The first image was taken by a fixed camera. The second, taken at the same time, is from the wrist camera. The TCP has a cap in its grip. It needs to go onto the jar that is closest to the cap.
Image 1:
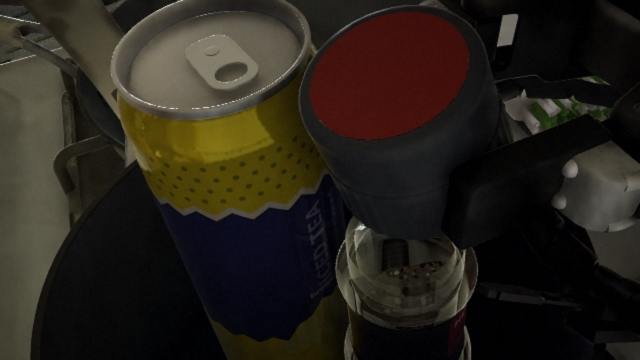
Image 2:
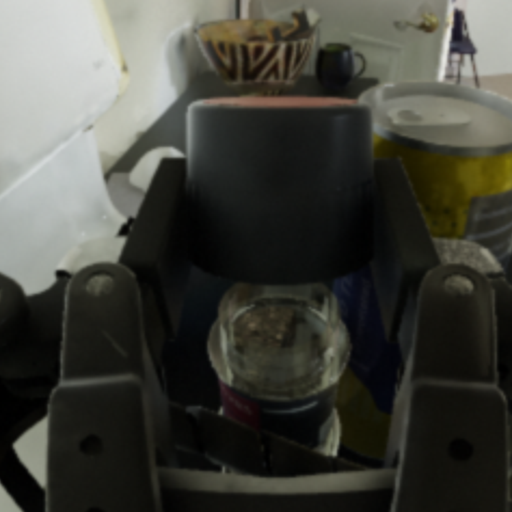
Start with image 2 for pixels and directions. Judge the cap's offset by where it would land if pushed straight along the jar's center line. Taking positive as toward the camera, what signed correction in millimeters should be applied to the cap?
-6 mm
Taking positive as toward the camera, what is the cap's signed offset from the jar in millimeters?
+6 mm
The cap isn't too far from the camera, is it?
No, it isn't.
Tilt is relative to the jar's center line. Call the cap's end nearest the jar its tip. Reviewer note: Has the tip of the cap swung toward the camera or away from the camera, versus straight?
The tip has swung 16.9° toward the camera.
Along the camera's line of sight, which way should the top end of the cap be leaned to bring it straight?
Toward the camera
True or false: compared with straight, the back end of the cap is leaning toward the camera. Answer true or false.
false
